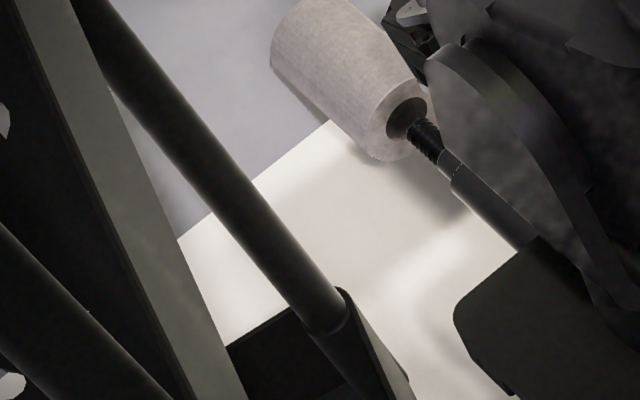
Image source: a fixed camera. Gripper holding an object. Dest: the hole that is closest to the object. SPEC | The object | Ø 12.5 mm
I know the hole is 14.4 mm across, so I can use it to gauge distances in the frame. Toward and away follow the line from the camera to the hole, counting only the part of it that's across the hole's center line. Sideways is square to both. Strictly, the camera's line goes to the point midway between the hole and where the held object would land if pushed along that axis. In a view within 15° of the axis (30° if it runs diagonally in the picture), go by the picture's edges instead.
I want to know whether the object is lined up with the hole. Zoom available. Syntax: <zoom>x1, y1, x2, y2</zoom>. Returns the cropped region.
<zoom>350, 60, 500, 210</zoom>
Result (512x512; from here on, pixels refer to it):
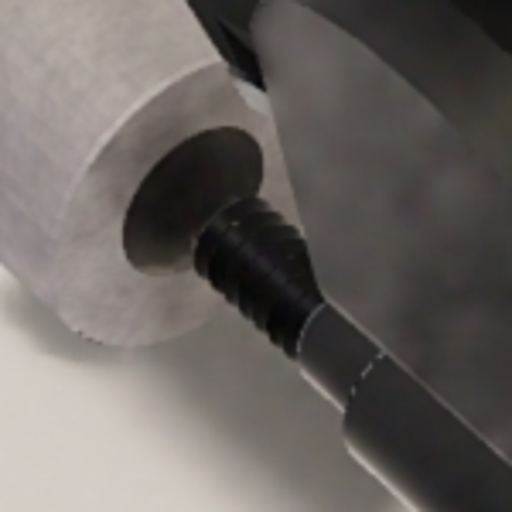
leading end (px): (216, 223)
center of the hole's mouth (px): (193, 201)
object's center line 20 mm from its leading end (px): (364, 358)
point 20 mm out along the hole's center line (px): (343, 334)
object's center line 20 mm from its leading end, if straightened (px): (366, 356)

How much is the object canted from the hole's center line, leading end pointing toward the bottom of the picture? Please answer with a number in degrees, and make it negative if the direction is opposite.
-1

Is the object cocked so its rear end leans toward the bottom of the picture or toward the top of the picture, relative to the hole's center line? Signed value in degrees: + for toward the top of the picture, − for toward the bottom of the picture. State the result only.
-1

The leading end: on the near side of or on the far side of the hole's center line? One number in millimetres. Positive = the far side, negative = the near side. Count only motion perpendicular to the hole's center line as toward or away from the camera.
0.6

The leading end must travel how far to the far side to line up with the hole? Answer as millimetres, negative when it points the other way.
-0.6

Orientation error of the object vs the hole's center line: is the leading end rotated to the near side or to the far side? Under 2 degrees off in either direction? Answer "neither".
neither
